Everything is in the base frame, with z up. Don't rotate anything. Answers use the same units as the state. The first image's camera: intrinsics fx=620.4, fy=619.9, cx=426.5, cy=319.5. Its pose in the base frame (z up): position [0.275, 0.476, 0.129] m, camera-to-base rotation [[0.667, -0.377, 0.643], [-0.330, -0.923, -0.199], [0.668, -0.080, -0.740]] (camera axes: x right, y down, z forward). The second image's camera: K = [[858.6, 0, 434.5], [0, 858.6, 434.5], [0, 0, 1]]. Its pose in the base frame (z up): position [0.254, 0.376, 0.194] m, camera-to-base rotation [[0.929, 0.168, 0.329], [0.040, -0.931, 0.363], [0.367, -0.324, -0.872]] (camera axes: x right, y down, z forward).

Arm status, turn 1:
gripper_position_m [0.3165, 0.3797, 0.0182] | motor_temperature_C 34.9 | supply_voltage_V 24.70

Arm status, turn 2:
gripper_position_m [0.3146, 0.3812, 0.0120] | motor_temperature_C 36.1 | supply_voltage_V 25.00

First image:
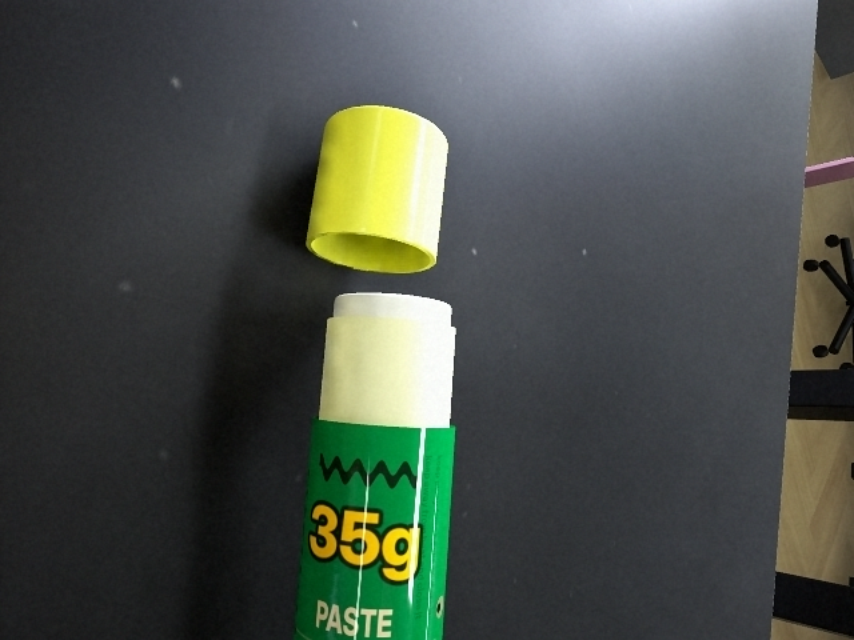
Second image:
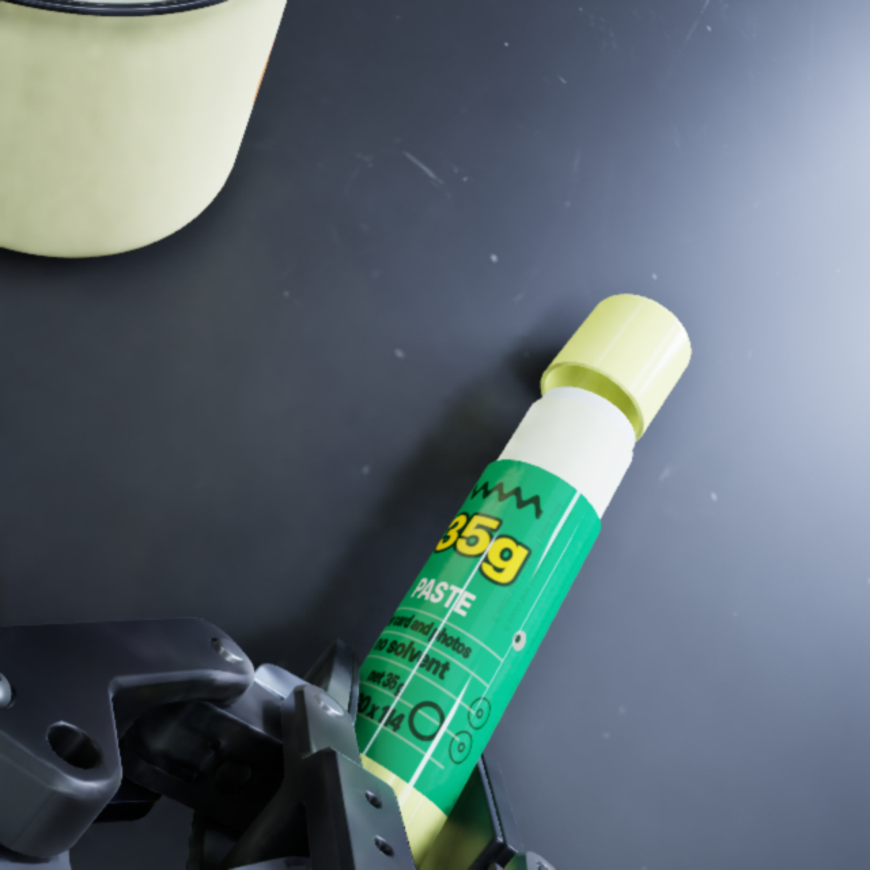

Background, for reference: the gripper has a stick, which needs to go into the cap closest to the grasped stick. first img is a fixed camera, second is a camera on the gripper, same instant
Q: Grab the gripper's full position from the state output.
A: [0.3146, 0.3812, 0.0120]
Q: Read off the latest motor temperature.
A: 36.1 C
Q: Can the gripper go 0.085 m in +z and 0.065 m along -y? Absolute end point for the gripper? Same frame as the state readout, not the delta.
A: [0.3146, 0.3162, 0.0970]
